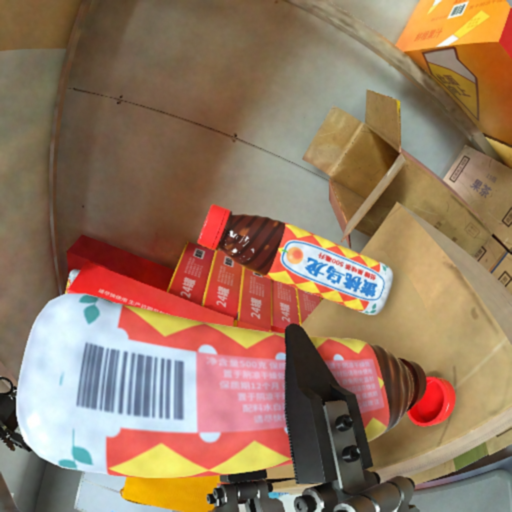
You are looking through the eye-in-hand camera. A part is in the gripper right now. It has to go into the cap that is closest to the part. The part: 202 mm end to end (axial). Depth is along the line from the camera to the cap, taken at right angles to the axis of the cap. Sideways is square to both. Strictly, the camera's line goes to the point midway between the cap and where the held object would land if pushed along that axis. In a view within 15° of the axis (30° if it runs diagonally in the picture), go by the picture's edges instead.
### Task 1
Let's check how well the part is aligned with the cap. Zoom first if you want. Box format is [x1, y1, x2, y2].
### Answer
[250, 260, 490, 500]
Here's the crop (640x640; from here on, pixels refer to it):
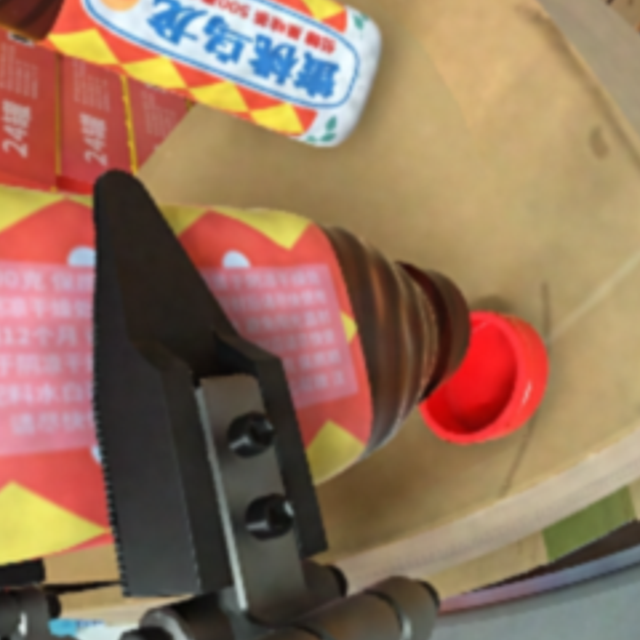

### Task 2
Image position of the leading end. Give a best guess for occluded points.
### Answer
(415, 331)

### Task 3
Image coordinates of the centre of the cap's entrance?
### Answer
(468, 377)

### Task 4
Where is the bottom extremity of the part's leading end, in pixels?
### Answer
(411, 393)

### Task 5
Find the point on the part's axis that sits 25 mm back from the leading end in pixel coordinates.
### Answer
(361, 343)

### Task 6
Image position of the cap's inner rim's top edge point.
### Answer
(475, 319)

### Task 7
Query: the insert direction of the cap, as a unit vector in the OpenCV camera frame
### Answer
[0.91, 0.34, 0.22]

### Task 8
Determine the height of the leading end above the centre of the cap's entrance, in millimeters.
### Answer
32.1

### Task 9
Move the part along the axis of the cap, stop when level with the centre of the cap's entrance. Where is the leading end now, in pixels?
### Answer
(479, 335)

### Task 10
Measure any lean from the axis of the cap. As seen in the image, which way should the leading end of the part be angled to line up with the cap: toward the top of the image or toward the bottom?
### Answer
bottom

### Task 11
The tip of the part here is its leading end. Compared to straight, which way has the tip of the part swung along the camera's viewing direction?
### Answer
Away from the camera
